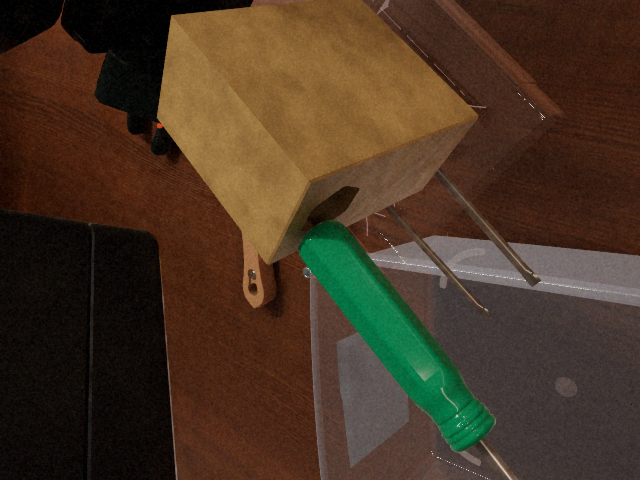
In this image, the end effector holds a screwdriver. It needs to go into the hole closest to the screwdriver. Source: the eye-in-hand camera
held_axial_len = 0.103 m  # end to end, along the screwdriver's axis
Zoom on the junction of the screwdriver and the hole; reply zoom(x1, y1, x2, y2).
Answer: zoom(220, 130, 460, 370)
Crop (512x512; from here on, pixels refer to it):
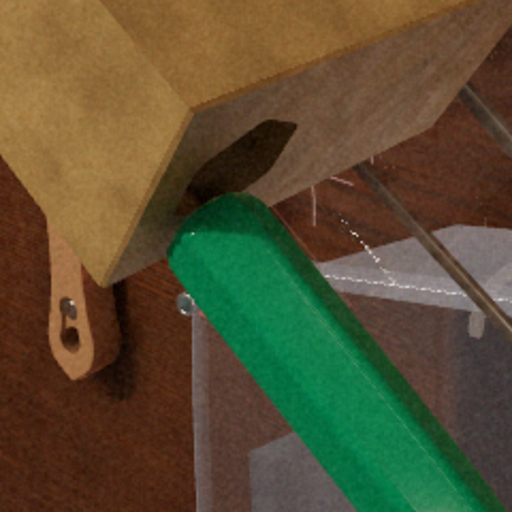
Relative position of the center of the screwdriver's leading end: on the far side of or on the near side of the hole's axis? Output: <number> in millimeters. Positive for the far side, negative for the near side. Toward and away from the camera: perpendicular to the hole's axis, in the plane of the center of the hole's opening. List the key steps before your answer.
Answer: Leading end at [201, 215], hole at [236, 169]
Gap along the axis ≈ 1.4 mm
Pushed straight in, it lands at [193, 205]
Its miss has a component of 0.4 px to the far side
Scale that way ≈ 3.05 px/mm
Offset = 0.4 / 3.05 = 0.1 mm
So: 0.1
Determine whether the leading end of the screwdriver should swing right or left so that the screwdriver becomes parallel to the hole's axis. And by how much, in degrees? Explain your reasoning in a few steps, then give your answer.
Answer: Leading end at [201, 215]
30 mm back along its center line: [387, 452]
If it were straight, that would be at [389, 450]
The difference has a component of 3.2 px left
At about 10.53 px/mm, that's 3.2 / 10.53 = 0.3 mm
Its rear end leans asin(0.3 / 30) = 1° that way, so its leading end points right
So: left, 1°
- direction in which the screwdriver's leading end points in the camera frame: [-0.59, -0.75, 0.28]
